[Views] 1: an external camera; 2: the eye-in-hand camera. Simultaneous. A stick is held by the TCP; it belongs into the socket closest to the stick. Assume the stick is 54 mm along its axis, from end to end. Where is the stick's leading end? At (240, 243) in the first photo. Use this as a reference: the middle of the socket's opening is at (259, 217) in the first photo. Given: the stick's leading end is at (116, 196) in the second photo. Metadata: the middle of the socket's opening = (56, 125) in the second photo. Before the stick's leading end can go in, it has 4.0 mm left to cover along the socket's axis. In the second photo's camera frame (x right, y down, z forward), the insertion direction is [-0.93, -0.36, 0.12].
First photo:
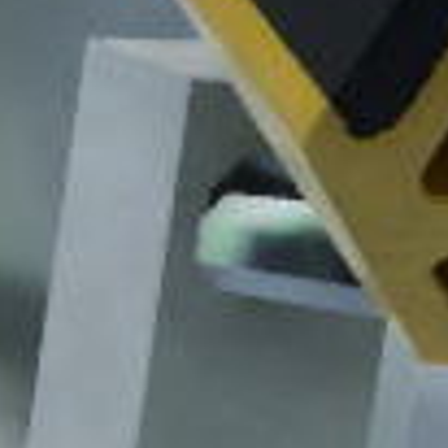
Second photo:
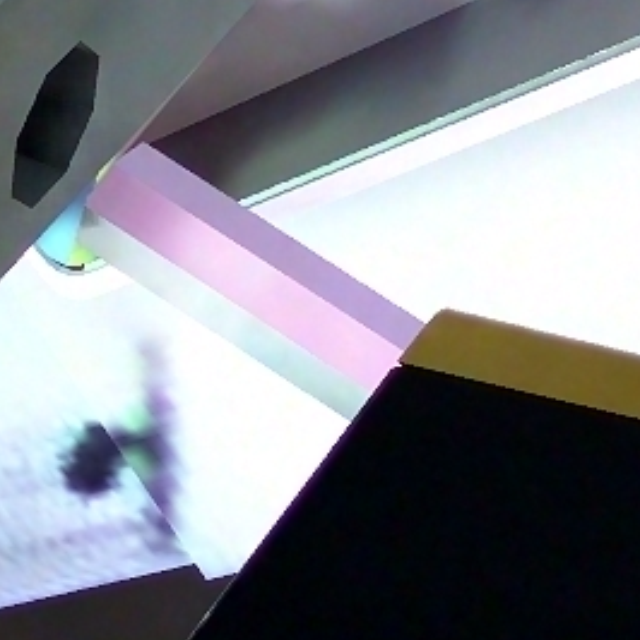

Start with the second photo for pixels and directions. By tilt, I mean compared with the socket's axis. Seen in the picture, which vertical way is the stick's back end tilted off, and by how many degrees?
Down, 10.8°
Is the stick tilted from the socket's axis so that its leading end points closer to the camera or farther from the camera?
Farther
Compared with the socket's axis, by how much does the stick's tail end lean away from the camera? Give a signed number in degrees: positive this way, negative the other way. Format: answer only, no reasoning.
-2.8
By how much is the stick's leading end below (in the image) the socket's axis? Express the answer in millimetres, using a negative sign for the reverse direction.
2.7
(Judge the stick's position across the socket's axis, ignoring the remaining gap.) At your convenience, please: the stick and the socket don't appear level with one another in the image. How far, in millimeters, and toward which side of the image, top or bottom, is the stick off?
Toward the bottom, 2.7 mm
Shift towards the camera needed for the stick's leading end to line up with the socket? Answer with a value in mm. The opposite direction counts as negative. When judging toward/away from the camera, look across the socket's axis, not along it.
3.8
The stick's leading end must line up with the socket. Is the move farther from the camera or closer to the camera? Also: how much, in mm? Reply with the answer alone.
Closer, 3.8 mm
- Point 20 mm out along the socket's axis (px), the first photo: (413, 280)
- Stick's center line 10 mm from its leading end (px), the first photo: (306, 253)
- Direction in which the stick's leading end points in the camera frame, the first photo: [-0.44, -0.05, 0.90]
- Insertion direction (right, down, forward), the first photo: [-0.52, -0.21, 0.83]
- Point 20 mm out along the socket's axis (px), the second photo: (357, 243)
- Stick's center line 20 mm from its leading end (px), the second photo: (380, 367)
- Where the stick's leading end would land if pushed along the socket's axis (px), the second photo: (58, 173)
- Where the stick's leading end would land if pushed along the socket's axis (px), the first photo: (210, 230)
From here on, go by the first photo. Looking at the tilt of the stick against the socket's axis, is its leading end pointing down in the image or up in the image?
Down
